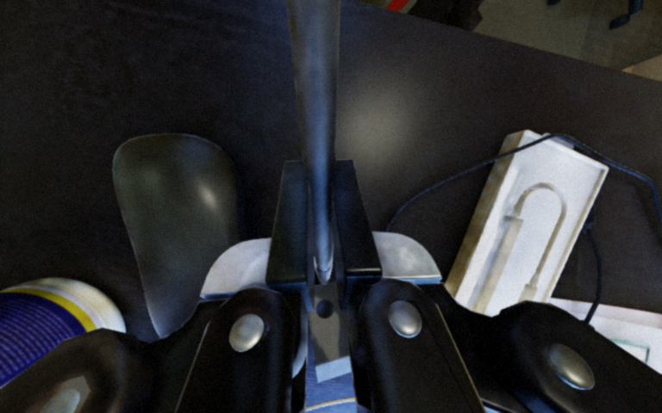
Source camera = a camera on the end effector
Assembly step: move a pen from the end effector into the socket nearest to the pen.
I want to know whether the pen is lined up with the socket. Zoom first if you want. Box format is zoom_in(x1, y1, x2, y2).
zoom_in(290, 220, 390, 320)
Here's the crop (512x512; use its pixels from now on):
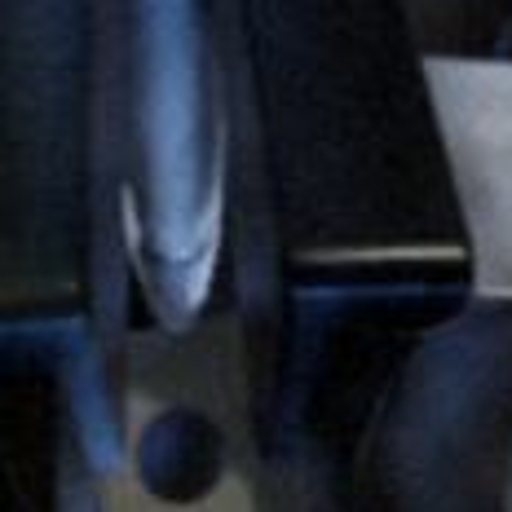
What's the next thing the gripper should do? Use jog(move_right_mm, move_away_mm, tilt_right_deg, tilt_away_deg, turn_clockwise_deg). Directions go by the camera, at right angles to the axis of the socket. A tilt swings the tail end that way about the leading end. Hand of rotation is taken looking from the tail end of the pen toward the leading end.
jog(0.2, -4.7, 1, 5, 0)
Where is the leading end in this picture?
x=176, y=314
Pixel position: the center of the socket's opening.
x=180, y=454
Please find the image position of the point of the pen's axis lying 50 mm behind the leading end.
x=164, y=11
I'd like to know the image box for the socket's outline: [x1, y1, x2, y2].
[134, 407, 226, 504]
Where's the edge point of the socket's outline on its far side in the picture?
x=179, y=407
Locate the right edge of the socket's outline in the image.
x=226, y=452
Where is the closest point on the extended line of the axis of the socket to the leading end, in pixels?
x=178, y=355
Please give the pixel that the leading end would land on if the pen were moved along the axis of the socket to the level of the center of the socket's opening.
x=178, y=414
